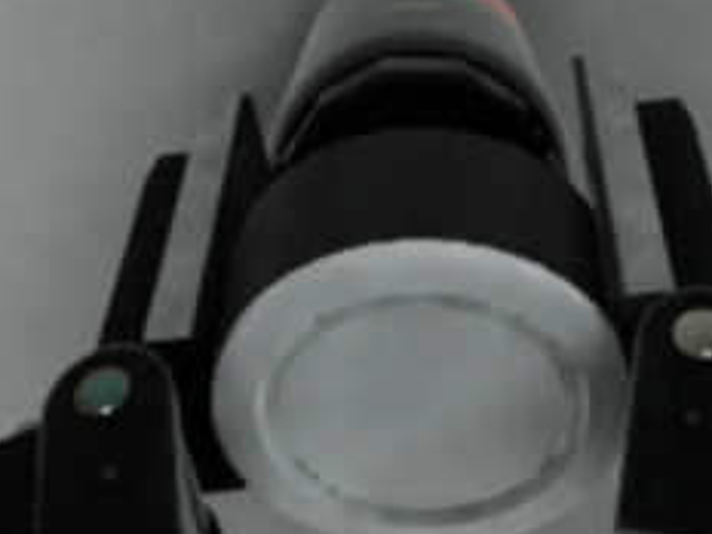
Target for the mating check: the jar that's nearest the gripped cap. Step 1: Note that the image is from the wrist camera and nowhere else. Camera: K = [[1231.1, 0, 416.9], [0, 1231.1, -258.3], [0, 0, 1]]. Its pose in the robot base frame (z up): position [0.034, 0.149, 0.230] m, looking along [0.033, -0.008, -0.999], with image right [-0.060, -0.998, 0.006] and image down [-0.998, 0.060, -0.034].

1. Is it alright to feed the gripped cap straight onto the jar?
Not yet. Swing the gripped cap's back end 25° towards the camera, pivoting on its leading end. Move the gripped cap 2 mm towards the camera. Then guide it straight on.

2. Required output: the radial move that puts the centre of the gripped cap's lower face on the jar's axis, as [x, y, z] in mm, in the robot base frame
[1.7, 0.1, 0.0]

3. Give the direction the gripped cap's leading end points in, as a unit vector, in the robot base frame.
[0.43, -0.03, -0.90]

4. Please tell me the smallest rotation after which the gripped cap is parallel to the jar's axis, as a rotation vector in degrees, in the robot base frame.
[2, 25, 0]

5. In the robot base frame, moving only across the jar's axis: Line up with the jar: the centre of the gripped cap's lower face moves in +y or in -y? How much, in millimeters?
0 mm

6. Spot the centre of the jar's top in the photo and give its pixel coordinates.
[419, 214]

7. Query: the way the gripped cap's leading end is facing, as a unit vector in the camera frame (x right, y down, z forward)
[0.00, -0.40, 0.92]

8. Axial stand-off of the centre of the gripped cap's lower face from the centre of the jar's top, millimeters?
15 mm

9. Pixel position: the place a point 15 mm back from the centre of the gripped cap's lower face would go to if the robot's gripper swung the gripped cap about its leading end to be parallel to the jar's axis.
[424, 338]

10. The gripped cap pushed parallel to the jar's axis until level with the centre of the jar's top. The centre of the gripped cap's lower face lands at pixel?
[421, 228]
